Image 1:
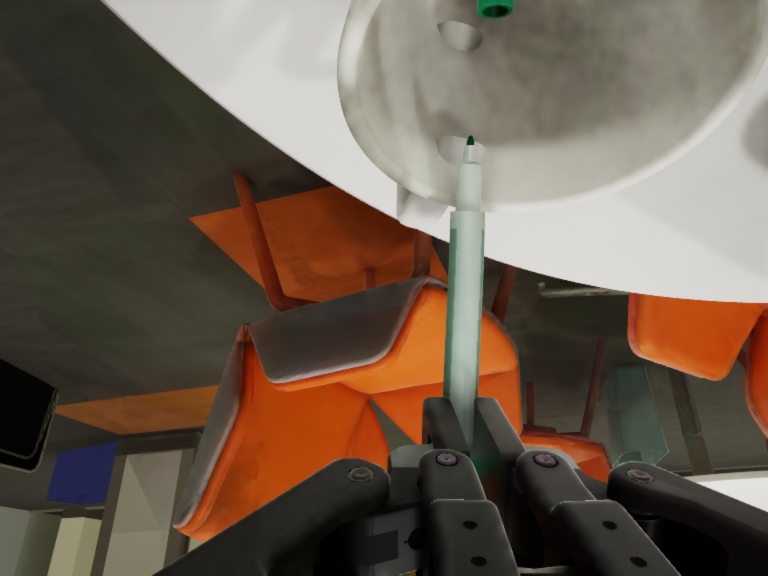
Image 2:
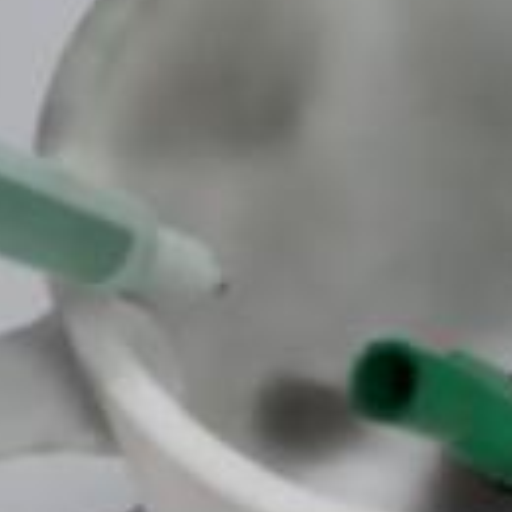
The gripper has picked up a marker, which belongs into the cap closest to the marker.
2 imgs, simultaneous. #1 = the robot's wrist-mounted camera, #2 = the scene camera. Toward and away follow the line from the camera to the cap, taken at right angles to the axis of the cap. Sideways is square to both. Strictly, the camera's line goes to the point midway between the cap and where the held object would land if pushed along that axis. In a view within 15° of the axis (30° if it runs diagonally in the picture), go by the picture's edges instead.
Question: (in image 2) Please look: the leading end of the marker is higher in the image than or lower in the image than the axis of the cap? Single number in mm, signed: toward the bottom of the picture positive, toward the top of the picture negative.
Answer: -3

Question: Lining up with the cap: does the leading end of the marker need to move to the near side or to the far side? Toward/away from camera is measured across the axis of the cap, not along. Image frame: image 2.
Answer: near side

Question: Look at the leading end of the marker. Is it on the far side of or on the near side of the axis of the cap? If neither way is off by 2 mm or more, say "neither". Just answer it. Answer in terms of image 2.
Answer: far side
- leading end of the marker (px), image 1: (470, 135)
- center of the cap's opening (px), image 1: (495, 11)
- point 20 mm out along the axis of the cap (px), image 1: (492, 84)
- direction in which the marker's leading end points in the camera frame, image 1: [0.03, -1.00, -0.07]
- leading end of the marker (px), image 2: (221, 287)
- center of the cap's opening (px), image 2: (386, 380)
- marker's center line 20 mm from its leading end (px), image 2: (123, 248)
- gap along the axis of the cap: 34 mm
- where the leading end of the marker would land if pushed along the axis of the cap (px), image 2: (357, 343)
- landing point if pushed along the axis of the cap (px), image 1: (474, 10)
